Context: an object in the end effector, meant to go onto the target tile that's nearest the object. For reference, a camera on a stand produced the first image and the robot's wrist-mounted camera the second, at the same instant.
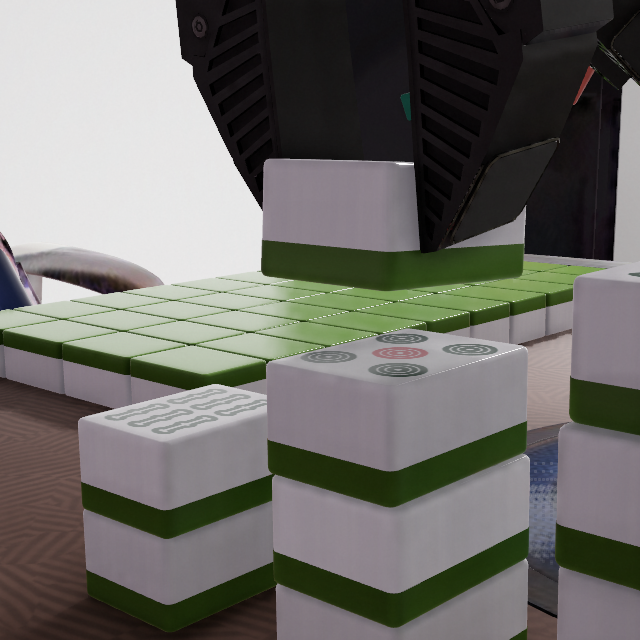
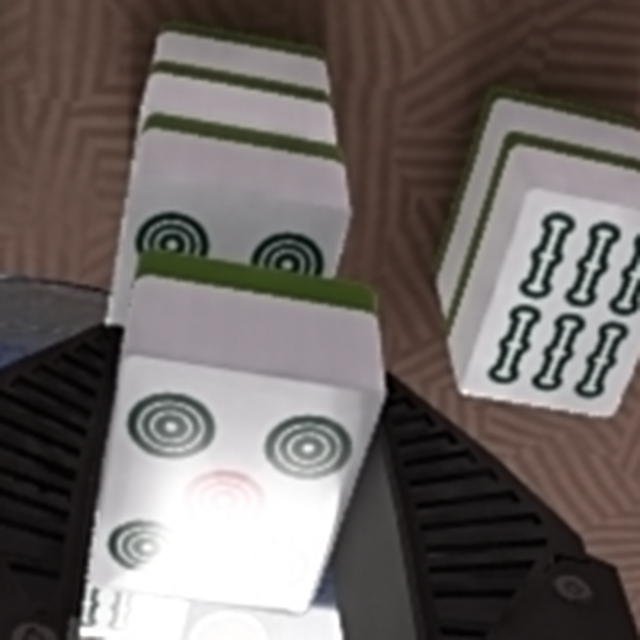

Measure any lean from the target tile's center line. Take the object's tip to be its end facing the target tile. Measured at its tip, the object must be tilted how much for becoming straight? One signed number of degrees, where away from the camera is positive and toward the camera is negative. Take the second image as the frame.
+3°

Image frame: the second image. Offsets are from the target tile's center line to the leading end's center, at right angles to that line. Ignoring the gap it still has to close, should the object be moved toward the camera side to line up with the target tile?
Yes

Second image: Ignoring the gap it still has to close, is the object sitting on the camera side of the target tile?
No

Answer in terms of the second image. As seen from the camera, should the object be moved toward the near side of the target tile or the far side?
near

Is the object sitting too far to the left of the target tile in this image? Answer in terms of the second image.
No

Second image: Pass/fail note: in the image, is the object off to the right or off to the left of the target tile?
Off to the right
